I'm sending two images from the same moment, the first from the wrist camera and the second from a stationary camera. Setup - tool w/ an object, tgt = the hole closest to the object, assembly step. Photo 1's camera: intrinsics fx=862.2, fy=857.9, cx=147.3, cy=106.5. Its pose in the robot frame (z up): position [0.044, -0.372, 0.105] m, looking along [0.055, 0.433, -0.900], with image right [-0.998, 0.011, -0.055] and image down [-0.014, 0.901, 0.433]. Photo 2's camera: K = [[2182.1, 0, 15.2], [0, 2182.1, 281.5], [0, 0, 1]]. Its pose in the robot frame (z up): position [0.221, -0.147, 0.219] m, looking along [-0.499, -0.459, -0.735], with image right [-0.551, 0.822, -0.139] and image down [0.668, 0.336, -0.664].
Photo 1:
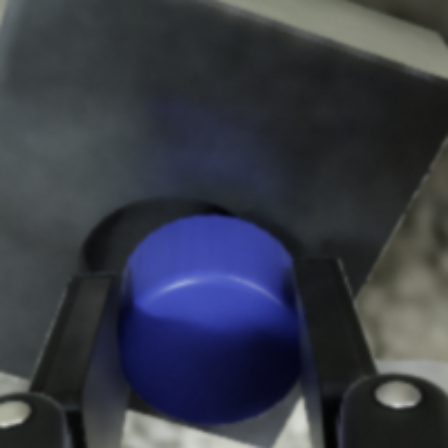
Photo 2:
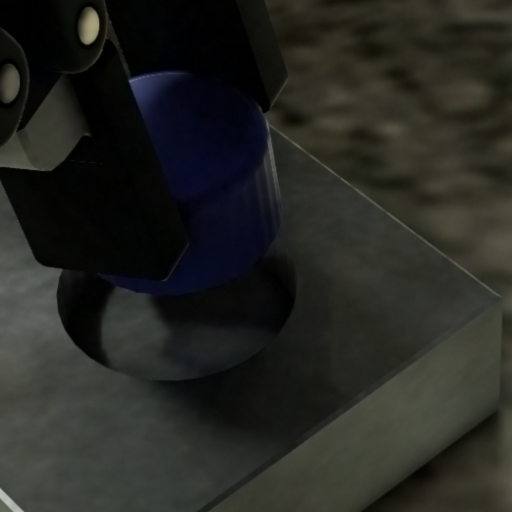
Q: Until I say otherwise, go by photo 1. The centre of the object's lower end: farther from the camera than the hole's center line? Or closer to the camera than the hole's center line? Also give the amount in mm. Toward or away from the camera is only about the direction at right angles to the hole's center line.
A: closer, 3.0 mm
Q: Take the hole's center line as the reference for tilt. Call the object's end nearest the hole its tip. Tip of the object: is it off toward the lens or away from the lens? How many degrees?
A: Away from the lens, 2°
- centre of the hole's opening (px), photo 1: [173, 279]
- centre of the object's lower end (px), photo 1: [210, 292]
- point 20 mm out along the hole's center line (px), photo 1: [169, 355]
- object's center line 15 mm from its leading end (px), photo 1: [210, 348]
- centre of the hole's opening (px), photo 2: [175, 287]
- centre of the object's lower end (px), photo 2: [177, 217]
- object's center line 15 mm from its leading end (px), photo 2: [164, 144]
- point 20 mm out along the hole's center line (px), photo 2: [163, 193]
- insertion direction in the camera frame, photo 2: [0.14, 0.66, 0.73]
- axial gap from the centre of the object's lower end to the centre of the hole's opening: 7.3 mm
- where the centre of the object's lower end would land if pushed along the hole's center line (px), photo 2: [181, 251]
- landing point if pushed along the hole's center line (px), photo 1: [210, 266]
